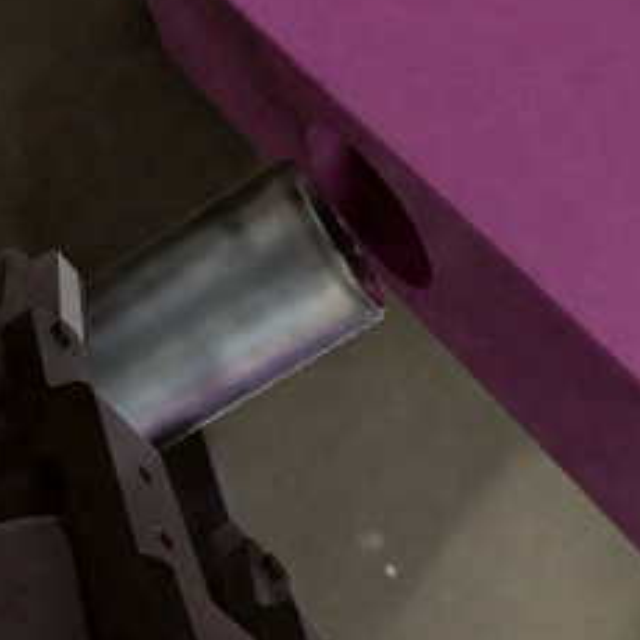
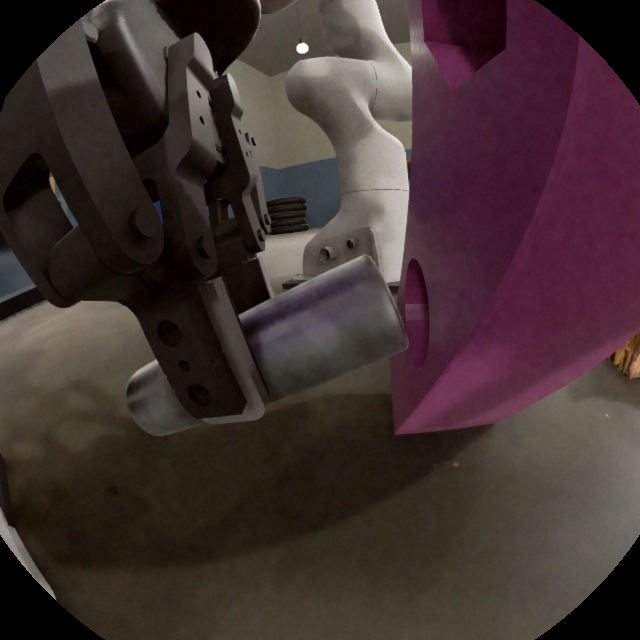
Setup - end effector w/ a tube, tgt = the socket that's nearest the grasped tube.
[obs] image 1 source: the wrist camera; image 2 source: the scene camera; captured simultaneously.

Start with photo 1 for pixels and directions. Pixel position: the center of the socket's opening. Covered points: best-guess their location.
[366, 208]
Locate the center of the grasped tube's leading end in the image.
[337, 233]
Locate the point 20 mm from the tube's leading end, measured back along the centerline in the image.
[233, 297]
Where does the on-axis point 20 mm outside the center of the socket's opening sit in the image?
[269, 278]
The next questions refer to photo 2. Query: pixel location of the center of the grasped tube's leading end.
[389, 300]
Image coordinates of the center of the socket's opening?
[414, 314]
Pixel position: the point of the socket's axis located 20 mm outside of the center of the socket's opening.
[347, 317]
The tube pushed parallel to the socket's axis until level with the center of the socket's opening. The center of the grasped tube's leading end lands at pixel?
[414, 299]
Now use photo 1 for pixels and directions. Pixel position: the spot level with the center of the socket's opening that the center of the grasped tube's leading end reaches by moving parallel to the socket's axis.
[374, 206]
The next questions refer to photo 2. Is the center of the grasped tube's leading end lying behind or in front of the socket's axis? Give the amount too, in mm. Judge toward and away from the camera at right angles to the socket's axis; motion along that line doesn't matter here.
0.1 mm in front
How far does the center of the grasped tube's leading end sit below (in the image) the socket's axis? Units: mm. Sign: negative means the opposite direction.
-4.4
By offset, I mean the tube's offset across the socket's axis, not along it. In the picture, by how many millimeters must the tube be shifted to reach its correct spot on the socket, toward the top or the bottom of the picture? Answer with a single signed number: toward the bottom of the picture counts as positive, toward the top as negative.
+4.4 mm
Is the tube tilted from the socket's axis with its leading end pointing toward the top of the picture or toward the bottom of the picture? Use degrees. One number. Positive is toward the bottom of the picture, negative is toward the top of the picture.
-21
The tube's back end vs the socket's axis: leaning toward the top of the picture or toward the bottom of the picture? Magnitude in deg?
21° down
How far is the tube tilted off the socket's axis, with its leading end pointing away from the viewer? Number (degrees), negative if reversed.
-2
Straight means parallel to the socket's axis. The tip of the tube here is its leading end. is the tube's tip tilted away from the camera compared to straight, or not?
no
